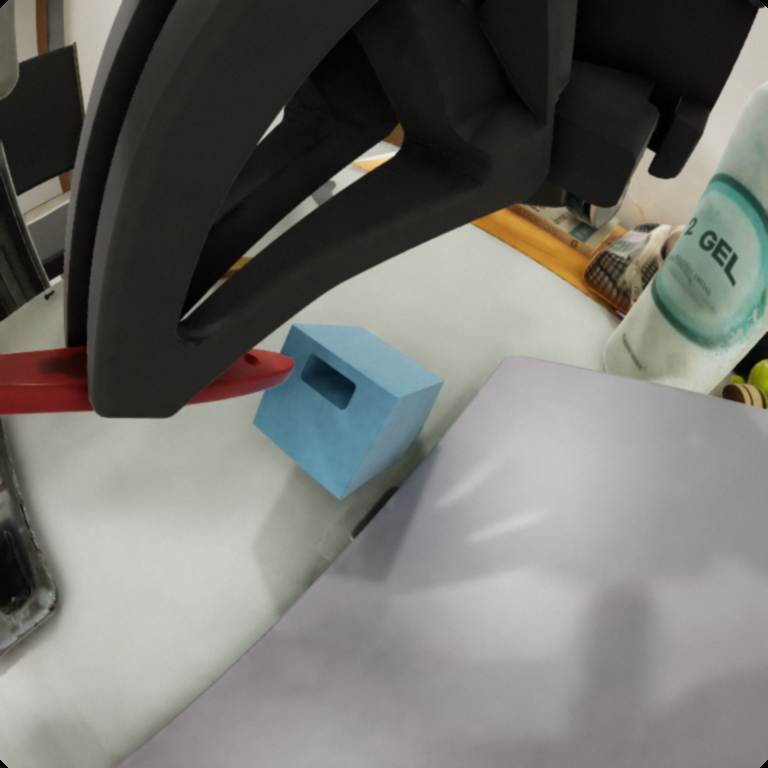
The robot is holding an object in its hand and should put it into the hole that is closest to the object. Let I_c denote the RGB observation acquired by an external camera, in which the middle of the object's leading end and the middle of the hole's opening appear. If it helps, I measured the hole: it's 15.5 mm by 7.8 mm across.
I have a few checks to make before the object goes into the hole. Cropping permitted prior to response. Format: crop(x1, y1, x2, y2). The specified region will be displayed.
crop(210, 300, 400, 490)
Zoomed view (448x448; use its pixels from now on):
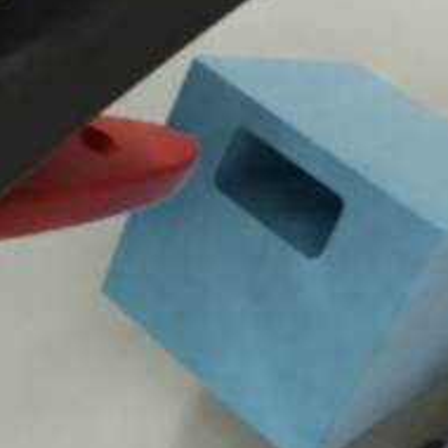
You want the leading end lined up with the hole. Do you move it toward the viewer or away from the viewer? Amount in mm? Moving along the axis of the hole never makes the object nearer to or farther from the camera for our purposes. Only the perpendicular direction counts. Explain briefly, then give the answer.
Leading end at [187, 158], hole at [276, 192]
Gap along the axis ≈ 5.7 mm
Pushed straight in, it lands at [221, 154]
Its miss has a component of 48.9 px away from the viewer
Scale that way ≈ 7.6 px/mm
Offset = 48.9 / 7.6 = 6.4 mm
So: 6.4 mm toward
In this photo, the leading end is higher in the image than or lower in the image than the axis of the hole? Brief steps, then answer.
Leading end at [187, 158], hole at [276, 192]
Gap along the axis ≈ 5.7 mm
Pushed straight in, it lands at [221, 154]
Its miss has a component of 45.4 px toward the top of the picture
Scale that way ≈ 9.47 px/mm
Offset = 45.4 / 9.47 = 4.8 mm
So: Higher
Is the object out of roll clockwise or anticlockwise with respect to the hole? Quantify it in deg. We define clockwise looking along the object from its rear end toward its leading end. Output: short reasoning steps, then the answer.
Across its leading end, its midline runs from [175, 177] to [198, 139]
Matched to the hole, that would run from [177, 179] to [196, 137]
So it's rolled about 7° clockwise
So: 7° clockwise
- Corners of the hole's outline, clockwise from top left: [238, 122], [348, 201], [316, 265], [210, 183]
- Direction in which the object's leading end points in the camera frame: [0.41, -0.06, 0.91]
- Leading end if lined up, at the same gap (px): [243, 198]
